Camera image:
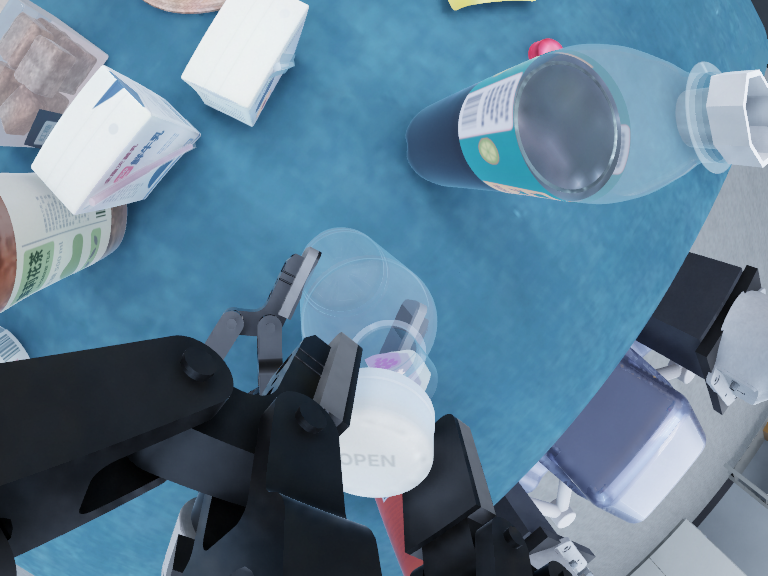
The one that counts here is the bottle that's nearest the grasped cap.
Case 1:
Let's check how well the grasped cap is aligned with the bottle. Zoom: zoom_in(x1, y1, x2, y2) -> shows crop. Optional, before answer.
zoom_in(230, 286, 520, 576)
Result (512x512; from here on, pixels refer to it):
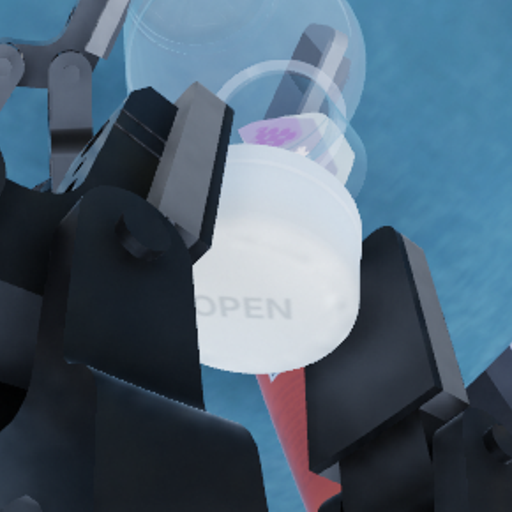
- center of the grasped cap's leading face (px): (255, 230)
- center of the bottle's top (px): (278, 131)
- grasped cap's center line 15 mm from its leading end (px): (242, 297)
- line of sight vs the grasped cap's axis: 40.7°
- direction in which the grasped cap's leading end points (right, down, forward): [0.10, -0.36, 0.93]
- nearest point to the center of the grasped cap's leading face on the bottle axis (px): (328, 226)
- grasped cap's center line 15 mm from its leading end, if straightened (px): (276, 289)
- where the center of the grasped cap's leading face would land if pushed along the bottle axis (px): (220, 132)
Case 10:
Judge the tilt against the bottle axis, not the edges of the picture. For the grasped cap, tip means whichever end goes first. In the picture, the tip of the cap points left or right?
right
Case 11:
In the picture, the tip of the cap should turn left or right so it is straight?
left
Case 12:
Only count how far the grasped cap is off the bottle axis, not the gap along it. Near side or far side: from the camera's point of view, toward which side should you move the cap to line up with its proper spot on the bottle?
Far side
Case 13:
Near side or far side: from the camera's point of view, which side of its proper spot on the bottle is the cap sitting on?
Near side
